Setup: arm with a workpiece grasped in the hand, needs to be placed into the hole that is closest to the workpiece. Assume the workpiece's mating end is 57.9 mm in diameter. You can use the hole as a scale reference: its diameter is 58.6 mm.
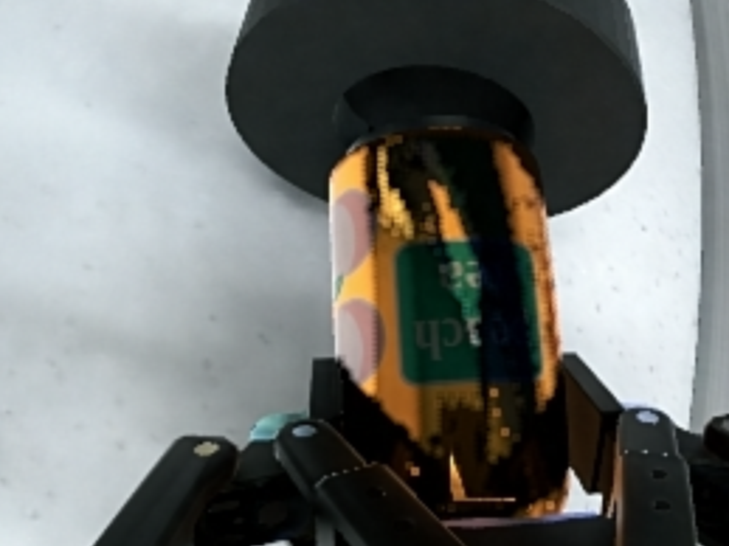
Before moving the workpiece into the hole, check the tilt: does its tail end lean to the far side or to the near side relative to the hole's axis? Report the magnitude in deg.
far side, 8°

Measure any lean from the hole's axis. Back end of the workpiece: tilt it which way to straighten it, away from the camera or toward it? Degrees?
Toward the camera, 8°

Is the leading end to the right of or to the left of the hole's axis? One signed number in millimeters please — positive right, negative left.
0.2

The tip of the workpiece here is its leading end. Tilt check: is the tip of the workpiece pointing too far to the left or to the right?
left

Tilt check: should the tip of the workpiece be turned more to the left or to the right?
right

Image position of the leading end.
[432, 156]

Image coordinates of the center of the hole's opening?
[433, 132]

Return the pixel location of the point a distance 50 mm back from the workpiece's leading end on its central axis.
[446, 333]

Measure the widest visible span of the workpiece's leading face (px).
176 px

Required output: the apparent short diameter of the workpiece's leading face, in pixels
77 px

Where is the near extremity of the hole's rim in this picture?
[439, 65]

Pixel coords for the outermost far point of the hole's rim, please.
[429, 184]

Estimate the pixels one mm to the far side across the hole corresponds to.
2.0

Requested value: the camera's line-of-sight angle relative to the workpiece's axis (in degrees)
64°

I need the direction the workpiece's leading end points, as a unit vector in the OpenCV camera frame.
[-0.04, -0.99, 0.16]

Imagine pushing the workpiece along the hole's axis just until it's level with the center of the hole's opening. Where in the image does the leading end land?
[435, 126]
